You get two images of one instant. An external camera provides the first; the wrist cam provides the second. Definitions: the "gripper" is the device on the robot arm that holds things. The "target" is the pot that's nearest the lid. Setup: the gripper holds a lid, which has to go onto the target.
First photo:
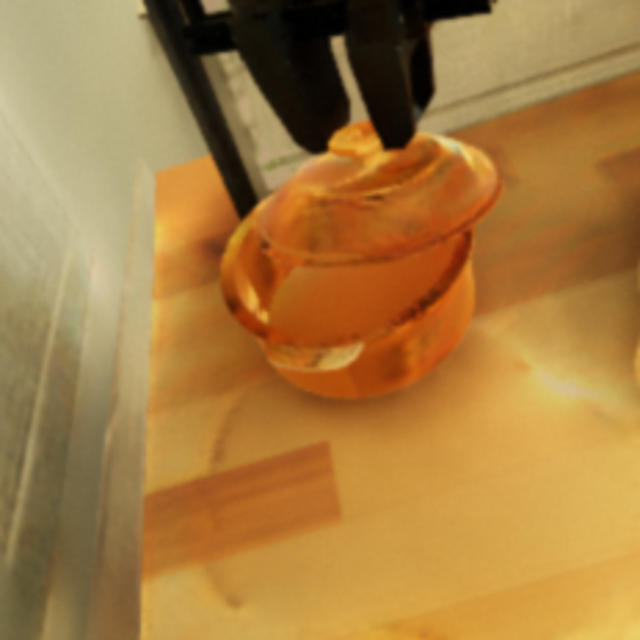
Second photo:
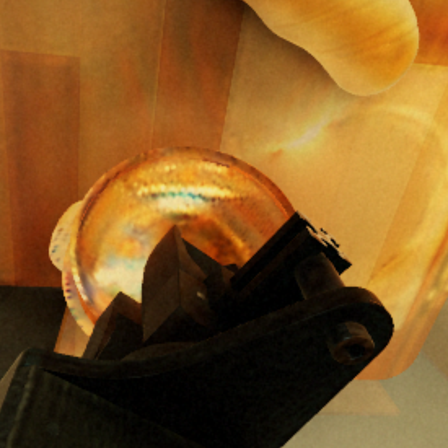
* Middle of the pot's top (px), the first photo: (342, 243)
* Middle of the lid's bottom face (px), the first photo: (376, 199)
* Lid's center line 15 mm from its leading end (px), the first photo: (366, 159)
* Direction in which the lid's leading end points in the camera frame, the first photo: [0.26, 0.86, 0.44]
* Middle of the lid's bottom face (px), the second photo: (183, 264)
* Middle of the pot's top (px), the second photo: (175, 281)
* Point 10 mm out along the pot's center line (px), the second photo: (178, 295)
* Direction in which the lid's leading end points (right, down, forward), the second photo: [0.17, -0.42, 0.89]
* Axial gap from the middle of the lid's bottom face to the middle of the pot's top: 13.4 mm
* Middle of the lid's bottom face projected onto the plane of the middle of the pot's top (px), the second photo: (178, 246)
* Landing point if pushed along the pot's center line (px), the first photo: (385, 227)
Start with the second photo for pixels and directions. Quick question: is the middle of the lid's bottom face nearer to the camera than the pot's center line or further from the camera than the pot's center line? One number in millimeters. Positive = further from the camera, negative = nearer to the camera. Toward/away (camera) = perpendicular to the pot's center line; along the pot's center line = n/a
-15.0
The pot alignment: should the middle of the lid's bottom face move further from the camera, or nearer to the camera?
Further
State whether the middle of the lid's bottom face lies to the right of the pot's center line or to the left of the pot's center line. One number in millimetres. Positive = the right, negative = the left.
4.4
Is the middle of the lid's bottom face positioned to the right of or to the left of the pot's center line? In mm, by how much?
4.4 mm right
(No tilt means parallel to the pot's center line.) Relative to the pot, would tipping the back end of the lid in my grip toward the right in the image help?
Yes
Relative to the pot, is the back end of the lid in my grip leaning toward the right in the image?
No
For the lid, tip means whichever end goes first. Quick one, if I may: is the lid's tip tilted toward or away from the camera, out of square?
Away
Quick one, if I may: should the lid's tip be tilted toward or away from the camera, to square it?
Toward
